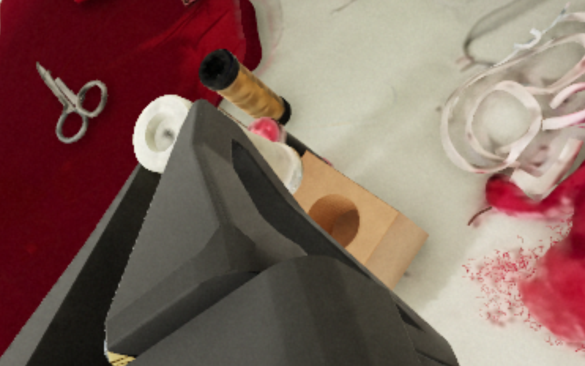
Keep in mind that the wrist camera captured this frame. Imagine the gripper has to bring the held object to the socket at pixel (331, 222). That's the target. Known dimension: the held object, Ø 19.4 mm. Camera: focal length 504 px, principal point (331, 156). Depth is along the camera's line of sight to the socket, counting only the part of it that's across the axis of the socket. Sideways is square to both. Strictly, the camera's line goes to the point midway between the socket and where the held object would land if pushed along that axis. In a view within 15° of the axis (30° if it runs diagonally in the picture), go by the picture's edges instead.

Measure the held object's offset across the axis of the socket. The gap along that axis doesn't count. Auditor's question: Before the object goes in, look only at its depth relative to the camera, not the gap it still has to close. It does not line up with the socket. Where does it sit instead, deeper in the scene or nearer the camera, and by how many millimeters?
Deeper in the scene, 10.8 mm
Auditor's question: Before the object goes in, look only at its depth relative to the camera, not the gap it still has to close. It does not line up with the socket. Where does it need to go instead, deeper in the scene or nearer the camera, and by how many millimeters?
Nearer the camera, 10.8 mm
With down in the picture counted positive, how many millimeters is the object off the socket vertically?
-6.5 mm
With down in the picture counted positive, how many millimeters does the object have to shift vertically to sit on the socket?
6.5 mm
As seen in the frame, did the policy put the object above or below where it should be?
Above
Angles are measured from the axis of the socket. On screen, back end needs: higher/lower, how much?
Higher, 6°
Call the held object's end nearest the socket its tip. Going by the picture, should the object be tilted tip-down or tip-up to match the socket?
tip-down
